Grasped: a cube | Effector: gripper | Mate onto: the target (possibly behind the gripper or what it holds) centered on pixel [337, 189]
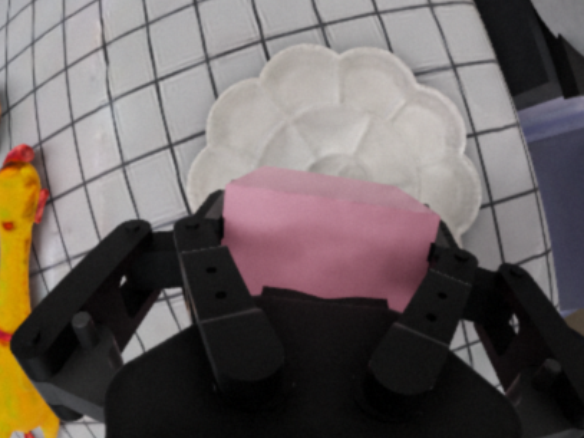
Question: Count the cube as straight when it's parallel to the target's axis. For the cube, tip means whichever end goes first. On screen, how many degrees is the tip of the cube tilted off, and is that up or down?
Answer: 7.2°, up
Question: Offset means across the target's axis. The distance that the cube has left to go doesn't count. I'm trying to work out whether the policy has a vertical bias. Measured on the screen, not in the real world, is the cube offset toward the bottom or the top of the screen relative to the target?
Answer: Bottom
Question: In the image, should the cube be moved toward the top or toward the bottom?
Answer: Top
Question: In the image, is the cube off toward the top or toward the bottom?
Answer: Bottom
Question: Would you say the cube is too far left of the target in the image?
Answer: Yes
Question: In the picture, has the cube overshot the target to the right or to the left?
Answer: It has overshot to the left.
